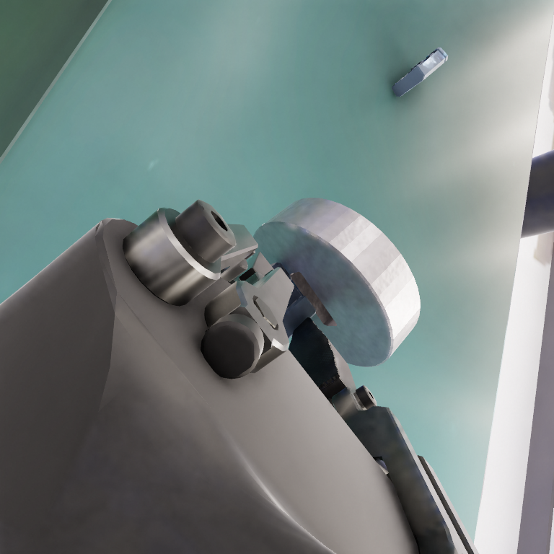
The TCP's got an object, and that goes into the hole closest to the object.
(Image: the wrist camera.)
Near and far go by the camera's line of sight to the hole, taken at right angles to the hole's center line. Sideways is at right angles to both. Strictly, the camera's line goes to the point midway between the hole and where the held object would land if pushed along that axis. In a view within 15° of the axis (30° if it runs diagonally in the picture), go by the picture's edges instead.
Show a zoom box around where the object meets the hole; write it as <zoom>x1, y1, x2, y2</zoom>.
<zoom>220, 190, 370, 340</zoom>
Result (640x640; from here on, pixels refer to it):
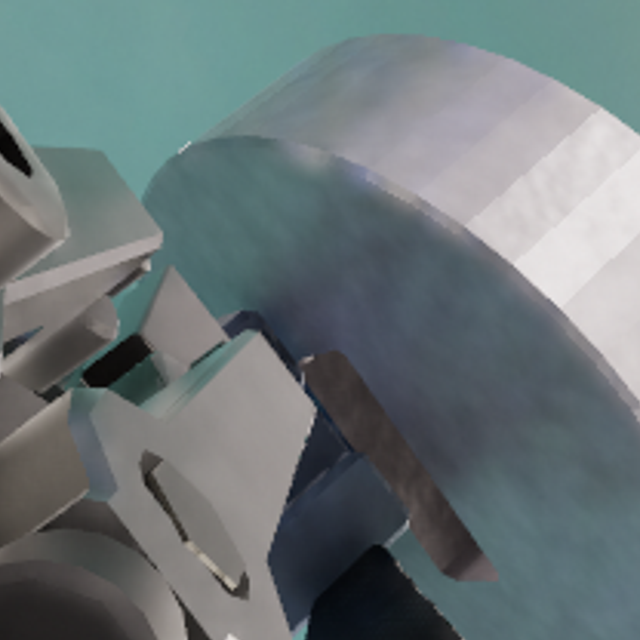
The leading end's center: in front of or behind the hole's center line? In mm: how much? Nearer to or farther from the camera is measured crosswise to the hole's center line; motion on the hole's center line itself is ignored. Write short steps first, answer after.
Leading end at [320, 415], hole at [395, 469]
Gap along the axis ≈ 0.9 mm
Pushed straight in, it lands at [325, 410]
Its miss has a component of 11.3 px away from the viewer
Scale that way ≈ 4.22 px/mm
Offset = 11.3 / 4.22 = 2.7 mm
=> 2.7 mm behind
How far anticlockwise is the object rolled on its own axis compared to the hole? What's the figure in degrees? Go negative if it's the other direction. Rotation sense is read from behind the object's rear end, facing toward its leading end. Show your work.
Across its leading end, its midline runs from [237, 307] to [400, 519]
Matched to the hole, that would run from [238, 306] to [398, 519]
So it's rolled about 1° anticlockwise
=> 1
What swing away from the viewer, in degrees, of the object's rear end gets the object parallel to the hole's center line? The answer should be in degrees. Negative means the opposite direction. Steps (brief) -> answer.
If it were straight, the object would be seen about 64° from end-on
It's seen about 71° from end-on
Its rear end leans 71 - 64 = 7° away from the viewer, so its leading end points toward the viewer
=> -7
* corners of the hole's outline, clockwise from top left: [291, 361], [340, 348], [503, 580], [446, 580]
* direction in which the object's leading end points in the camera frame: [0.72, -0.62, 0.31]
